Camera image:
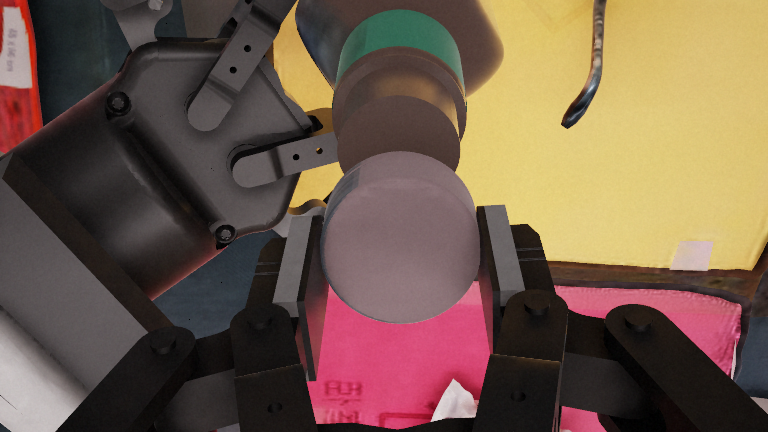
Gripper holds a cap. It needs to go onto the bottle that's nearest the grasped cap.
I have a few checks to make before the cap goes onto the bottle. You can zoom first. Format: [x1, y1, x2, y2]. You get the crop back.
[230, 20, 610, 400]
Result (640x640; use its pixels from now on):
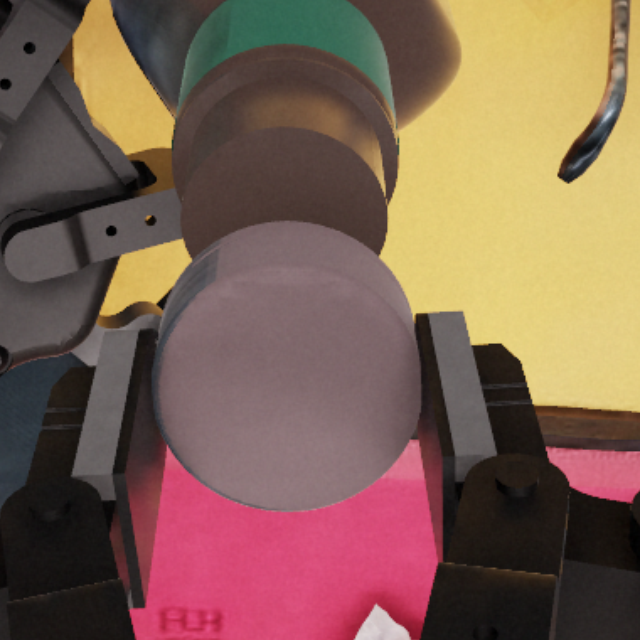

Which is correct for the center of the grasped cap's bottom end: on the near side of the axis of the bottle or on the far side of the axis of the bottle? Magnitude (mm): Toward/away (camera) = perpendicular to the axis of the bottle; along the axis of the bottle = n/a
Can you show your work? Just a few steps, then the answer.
Leading end at x=287, y=342, bottle at x=283, y=223
Gap along the axis ≈ 6.9 mm
Pushed straight on, it lands at x=287, y=318
Its miss has a component of 95.5 px to the far side
Scale that way ≈ 5.61 px/mm
Offset = 95.5 / 5.61 = 17.0 mm
So: Far side, 17.0 mm

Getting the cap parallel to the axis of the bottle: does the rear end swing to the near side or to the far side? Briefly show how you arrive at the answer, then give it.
Leading end at x=287, y=342
20 mm back along its center line: x=286, y=395
If it were straight, that would be at x=287, y=417
The difference has a component of 20.5 px to the near side
At about 5.8 px/mm, that's 20.5 / 5.8 = 3.5 mm
Its rear end leans asin(3.5 / 20) = 10° that way, so its leading end points to the far side
So: Far side
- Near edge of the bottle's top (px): x=283, y=126
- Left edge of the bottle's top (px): x=179, y=224
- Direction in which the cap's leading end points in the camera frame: [0.02, -0.37, 0.93]
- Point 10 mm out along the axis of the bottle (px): x=283, y=255
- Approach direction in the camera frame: [0.01, -0.53, 0.85]
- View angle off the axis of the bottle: 28°
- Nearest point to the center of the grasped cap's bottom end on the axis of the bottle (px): x=283, y=244
